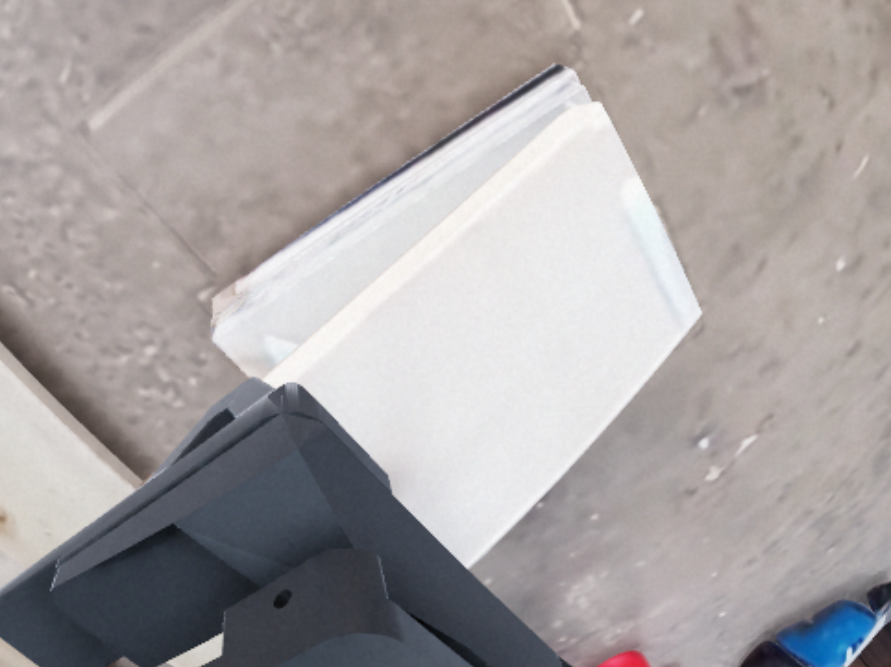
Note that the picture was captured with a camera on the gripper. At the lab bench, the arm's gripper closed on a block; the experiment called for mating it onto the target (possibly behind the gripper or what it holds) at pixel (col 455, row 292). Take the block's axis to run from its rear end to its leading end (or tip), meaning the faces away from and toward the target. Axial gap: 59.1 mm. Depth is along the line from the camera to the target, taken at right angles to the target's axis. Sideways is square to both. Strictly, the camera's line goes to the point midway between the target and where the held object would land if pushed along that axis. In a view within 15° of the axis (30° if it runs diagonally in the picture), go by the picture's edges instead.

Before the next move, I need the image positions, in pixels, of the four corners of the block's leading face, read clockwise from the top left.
(133, 488), (568, 105), (675, 303), (325, 656)

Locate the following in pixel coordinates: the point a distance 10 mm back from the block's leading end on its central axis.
(470, 398)

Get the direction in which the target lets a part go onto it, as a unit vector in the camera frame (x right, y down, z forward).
[-0.24, -0.42, 0.87]

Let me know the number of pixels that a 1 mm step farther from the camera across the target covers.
2.3

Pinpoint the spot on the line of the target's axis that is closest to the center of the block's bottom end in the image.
(525, 387)

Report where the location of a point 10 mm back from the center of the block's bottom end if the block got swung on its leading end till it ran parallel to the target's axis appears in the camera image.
(464, 410)

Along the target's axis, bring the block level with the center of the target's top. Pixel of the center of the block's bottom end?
(393, 289)

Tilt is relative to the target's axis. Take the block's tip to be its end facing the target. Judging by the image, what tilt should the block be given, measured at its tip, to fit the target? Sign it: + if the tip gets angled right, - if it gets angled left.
17.8°

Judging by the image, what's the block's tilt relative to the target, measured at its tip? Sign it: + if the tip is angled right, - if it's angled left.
-17.8°

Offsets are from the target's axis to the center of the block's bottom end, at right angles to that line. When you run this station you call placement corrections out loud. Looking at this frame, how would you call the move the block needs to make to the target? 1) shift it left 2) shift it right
2

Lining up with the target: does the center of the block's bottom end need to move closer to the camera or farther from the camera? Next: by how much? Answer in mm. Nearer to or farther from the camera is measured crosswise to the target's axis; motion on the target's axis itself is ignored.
farther, 15.1 mm

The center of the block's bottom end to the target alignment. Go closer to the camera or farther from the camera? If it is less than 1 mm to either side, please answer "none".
farther

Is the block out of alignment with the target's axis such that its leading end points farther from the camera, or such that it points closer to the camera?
farther

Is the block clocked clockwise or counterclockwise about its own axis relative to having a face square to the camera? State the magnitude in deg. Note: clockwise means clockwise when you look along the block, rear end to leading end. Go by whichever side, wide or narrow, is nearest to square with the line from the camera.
clockwise, 22.5 deg

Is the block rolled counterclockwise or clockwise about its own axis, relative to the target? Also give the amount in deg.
clockwise, 0.6 deg

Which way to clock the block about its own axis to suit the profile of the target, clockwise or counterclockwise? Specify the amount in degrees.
counterclockwise, 0.6 deg
